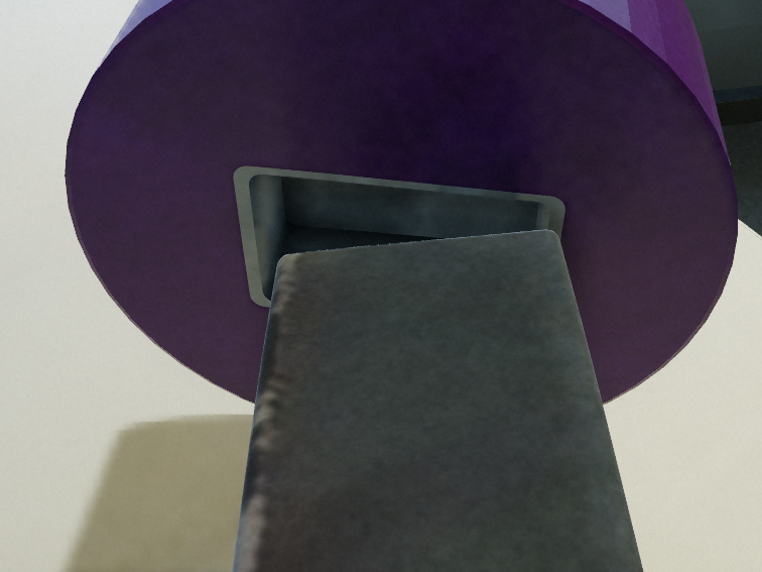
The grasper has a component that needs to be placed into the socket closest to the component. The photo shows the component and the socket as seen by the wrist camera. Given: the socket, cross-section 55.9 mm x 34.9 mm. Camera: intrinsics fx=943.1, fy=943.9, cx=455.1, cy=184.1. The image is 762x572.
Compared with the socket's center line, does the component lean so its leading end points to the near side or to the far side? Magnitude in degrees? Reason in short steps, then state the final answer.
If it were straight, the component would be seen about 48° from end-on
It's seen about 42° from end-on
Its rear end leans 48 - 42 = 6° to the near side, so its leading end points to the far side
Answer: Far side, 6 degrees

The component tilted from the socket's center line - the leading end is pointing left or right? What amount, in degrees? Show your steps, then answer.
Leading end at [425, 294]
50 mm back along its center line: [437, 535]
If it were straight, that would be at [395, 556]
The difference has a component of 37.7 px right
At about 7.11 px/mm, that's 37.7 / 7.11 = 5.3 mm
Its rear end leans asin(5.3 / 50) = 6° that way, so its leading end points left
Answer: Left, 6 degrees

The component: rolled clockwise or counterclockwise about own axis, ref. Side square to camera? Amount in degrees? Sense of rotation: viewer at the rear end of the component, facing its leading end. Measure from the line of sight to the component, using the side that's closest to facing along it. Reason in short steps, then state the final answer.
Across its leading end, its midline runs from [293, 309] to [557, 278]
Square to the camera, that would run from [291, 301] to [557, 287]
So it's rolled about 5° counterclockwise
Answer: Counterclockwise, 5 degrees

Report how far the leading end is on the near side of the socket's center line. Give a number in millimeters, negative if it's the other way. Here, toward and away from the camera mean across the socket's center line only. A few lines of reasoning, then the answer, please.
Leading end at [425, 294], socket at [398, 253]
Gap along the axis ≈ 12.0 mm
Pushed straight in, it lands at [430, 247]
Its miss has a component of 10.3 px to the near side
Scale that way ≈ 3.64 px/mm
Offset = 10.3 / 3.64 = 2.8 mm
Answer: 2.8

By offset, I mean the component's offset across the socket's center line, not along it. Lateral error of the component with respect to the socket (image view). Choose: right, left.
Right

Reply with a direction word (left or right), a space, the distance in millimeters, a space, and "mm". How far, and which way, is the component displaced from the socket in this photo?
right 6.0 mm

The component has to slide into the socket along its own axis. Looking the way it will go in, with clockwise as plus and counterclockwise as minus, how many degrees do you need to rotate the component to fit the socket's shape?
+9°

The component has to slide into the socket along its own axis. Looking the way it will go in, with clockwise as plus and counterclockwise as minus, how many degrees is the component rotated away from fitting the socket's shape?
-9°

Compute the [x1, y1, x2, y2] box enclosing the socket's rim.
[247, 173, 554, 324]

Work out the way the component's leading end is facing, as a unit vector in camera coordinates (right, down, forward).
[-0.06, -0.57, 0.82]

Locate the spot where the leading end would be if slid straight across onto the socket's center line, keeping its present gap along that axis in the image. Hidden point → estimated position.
[391, 300]
